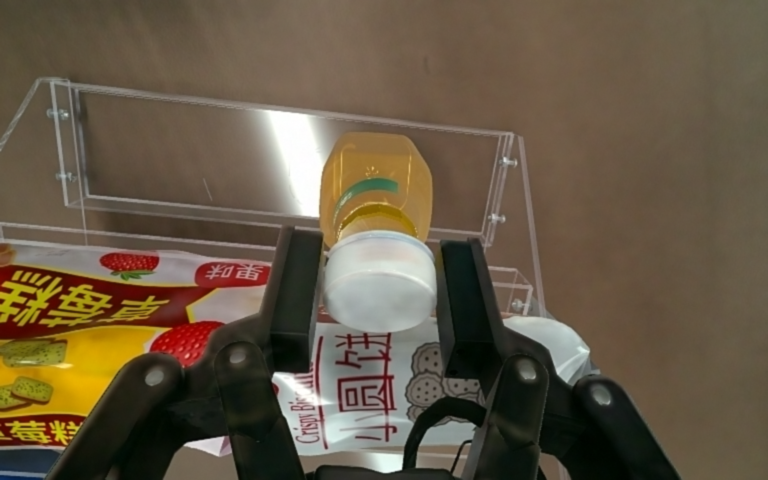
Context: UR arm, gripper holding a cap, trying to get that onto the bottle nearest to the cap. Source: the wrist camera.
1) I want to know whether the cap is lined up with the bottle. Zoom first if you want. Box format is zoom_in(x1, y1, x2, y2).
zoom_in(310, 140, 500, 330)
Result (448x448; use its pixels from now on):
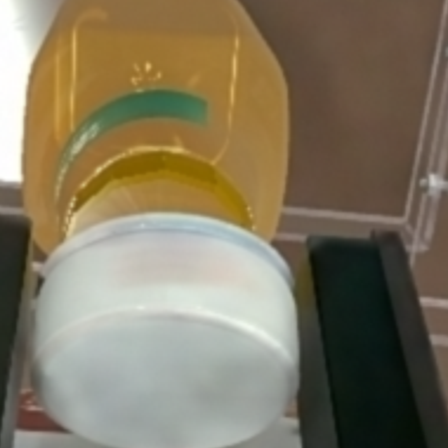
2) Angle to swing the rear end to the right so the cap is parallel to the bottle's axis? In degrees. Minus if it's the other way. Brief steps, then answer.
Leading end at [165, 296]
10 mm back along its center line: [165, 350]
If it were straight, that would be at [167, 323]
The difference has a component of 3.7 px to the left
At about 6.94 px/mm, that's 3.7 / 6.94 = 0.5 mm
Its rear end leans asin(0.5 / 10) = 3° that way, so its leading end points to the right
Answer: +3
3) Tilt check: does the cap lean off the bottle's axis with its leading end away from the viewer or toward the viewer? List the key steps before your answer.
Leading end at [165, 296]
10 mm back along its center line: [165, 350]
If it were straight, that would be at [167, 323]
The difference has a component of 31.4 px away from the viewer
At about 6.31 px/mm, that's 31.4 / 6.31 = 5.0 mm
Its rear end leans asin(5.0 / 10) = 30° that way, so its leading end points toward the viewer
Answer: Toward
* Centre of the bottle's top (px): [159, 267]
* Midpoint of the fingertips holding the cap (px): [165, 255]
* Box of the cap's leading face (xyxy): [36, 210, 294, 366]
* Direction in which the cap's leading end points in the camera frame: [0.01, -0.76, 0.65]
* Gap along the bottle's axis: 12.3 mm
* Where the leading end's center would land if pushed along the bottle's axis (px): [164, 266]
